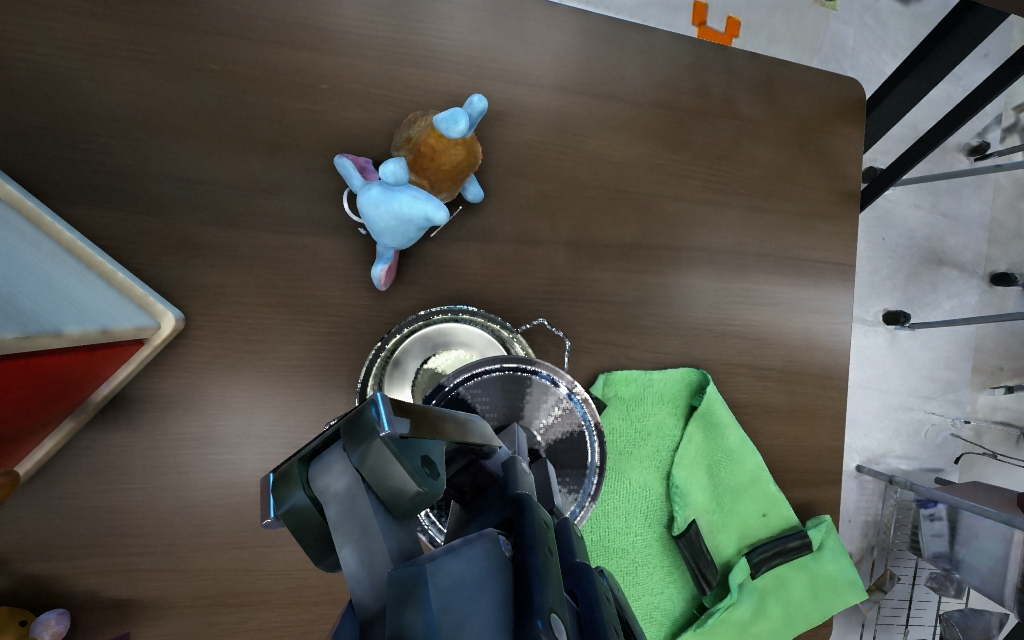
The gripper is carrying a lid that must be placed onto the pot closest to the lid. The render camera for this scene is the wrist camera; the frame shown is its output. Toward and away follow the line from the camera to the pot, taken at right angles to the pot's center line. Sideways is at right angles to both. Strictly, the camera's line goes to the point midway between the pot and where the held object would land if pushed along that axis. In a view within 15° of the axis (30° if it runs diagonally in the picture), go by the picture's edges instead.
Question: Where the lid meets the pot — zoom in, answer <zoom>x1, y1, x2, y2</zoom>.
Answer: <zoom>140, 130, 650, 640</zoom>
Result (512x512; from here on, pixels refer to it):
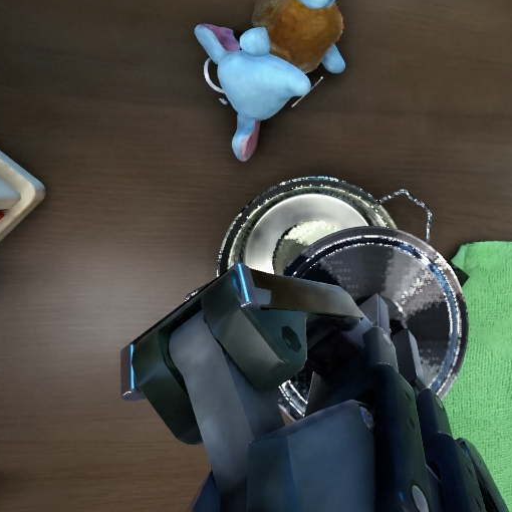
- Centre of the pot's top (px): [316, 270]
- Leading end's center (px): [368, 331]
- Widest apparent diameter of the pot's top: 192 px
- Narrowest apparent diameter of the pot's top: 184 px
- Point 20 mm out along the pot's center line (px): [319, 279]
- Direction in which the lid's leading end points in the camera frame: [-0.21, 0.04, 0.98]
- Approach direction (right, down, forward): [-0.22, -0.01, 0.98]
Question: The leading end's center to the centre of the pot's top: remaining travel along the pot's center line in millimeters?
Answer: Hard to tell when looking along the axis: about 27 to 49 mm. A look from the side would settle it.
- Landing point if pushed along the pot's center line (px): [356, 309]
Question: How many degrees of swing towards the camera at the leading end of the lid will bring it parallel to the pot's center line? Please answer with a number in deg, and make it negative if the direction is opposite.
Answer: 2.7
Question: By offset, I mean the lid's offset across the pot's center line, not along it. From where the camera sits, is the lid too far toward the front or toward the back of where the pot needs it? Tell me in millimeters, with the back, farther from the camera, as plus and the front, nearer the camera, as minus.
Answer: +30 mm
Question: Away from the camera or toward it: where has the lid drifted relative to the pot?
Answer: Away from it
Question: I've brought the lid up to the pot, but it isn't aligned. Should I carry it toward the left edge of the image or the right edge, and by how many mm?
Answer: The left edge, 11 mm
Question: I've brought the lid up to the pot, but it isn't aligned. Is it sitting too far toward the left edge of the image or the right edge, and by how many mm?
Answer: The right edge, 11 mm
